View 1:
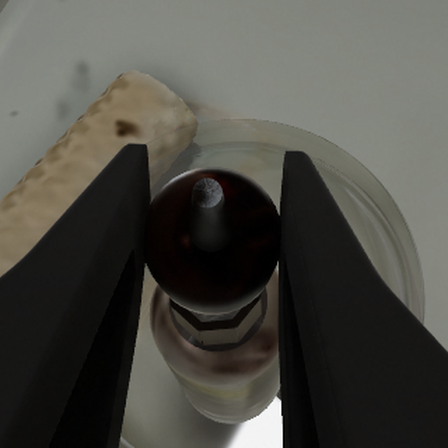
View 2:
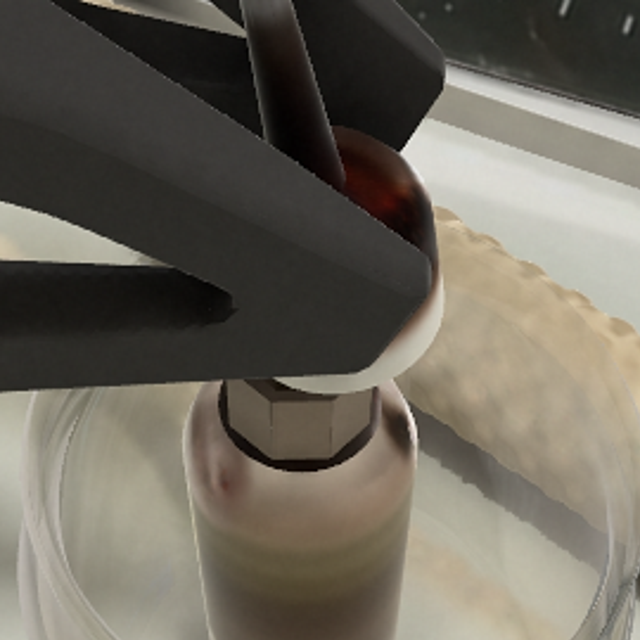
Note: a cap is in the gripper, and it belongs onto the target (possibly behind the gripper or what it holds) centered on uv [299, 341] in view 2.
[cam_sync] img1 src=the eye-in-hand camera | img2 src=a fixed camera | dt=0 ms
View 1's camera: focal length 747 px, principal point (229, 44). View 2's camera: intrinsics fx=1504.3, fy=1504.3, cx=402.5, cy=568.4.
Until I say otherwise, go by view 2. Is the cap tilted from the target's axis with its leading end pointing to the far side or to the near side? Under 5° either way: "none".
none

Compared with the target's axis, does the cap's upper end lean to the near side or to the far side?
near side

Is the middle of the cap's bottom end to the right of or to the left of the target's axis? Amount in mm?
right, 4.0 mm

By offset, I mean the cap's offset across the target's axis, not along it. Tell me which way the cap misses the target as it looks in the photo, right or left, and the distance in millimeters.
Right, 4.0 millimeters

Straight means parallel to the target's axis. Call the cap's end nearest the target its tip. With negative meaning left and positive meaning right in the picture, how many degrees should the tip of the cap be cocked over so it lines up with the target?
-10°

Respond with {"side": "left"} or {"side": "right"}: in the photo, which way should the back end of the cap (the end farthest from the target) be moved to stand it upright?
{"side": "right"}

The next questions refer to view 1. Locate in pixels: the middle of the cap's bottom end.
(213, 249)

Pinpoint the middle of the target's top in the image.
(214, 283)

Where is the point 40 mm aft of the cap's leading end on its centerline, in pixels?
(207, 196)

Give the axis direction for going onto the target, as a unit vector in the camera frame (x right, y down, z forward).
[0.05, 0.55, 0.83]

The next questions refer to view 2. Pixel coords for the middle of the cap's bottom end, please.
(341, 312)

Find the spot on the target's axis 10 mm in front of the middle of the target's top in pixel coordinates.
(300, 276)

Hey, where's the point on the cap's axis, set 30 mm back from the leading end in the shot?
(287, 89)

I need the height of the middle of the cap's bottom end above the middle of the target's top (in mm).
5.0 mm

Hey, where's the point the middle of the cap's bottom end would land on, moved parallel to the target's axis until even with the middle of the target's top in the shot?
(339, 344)

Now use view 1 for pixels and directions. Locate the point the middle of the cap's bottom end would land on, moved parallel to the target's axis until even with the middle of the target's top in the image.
(215, 258)

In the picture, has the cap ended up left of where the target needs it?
No

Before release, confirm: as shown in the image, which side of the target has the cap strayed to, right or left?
Right
